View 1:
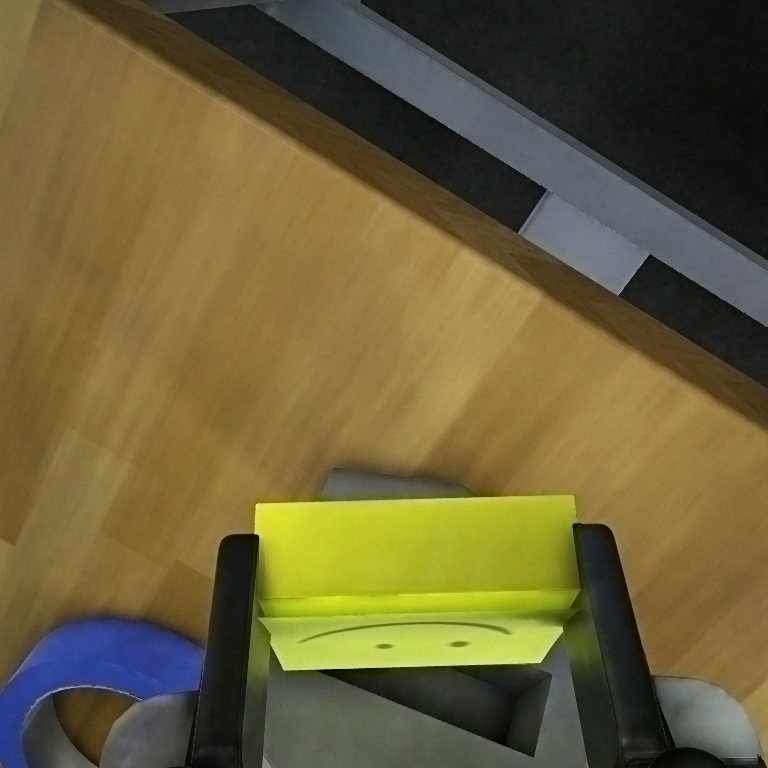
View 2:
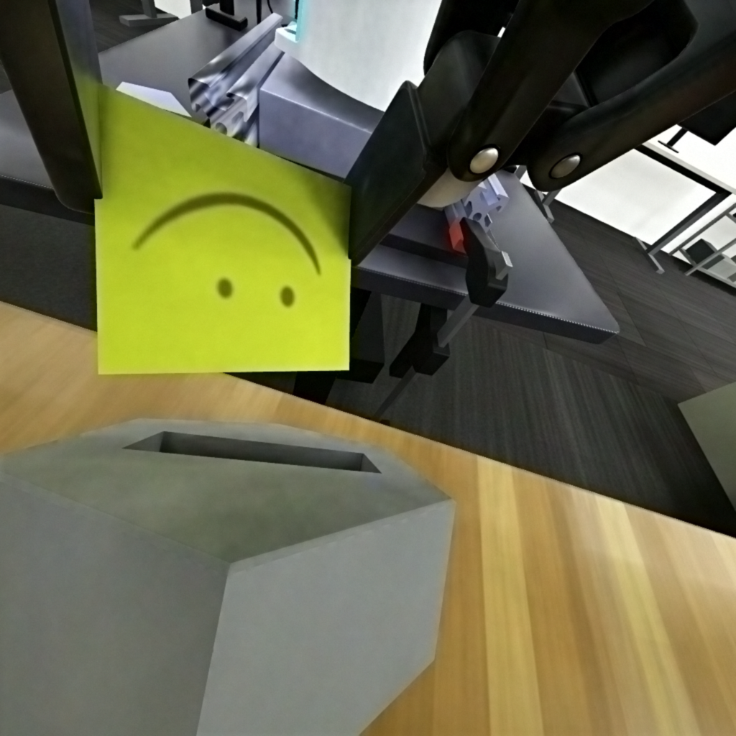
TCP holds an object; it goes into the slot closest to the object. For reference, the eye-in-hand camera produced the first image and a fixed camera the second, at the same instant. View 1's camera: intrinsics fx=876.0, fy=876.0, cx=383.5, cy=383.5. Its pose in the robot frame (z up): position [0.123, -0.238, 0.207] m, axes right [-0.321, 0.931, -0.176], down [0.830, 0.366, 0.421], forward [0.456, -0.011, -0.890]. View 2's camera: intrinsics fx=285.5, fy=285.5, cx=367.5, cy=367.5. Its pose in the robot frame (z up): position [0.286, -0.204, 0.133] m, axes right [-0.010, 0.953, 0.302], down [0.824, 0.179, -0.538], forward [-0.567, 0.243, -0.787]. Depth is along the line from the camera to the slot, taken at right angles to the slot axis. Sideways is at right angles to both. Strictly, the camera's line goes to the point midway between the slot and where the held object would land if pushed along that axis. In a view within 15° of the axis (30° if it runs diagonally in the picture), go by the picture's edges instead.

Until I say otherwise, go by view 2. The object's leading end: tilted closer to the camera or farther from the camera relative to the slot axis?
farther
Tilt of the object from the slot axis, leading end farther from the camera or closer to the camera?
farther
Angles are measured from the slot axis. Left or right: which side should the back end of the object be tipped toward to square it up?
Right
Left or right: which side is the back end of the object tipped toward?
Left
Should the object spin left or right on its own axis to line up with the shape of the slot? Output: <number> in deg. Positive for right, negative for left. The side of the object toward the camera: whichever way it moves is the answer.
-20.5
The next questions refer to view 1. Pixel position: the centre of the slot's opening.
[430, 669]
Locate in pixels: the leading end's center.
[410, 626]
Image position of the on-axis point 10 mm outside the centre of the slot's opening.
[441, 660]
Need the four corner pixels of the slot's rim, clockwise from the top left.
[332, 586], [552, 674], [533, 757], [302, 665]
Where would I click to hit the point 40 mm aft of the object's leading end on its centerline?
[415, 564]
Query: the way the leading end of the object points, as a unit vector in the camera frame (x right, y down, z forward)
[0.01, 0.50, 0.86]
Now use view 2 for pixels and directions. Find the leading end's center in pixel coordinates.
[244, 370]
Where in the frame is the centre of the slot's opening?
[268, 451]
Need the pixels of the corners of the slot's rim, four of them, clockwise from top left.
[120, 448], [163, 431], [363, 453], [382, 473]
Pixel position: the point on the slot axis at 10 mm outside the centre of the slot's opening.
[276, 411]
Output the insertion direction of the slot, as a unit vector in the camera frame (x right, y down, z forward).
[-0.17, 0.98, -0.08]
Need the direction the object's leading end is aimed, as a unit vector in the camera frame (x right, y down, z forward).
[-0.01, 1.00, 0.02]
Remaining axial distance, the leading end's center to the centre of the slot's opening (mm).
19 mm
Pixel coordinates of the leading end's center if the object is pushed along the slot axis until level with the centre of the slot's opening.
[229, 445]
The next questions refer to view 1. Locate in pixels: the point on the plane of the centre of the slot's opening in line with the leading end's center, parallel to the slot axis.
[393, 648]
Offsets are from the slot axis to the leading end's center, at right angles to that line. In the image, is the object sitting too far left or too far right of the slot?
Left
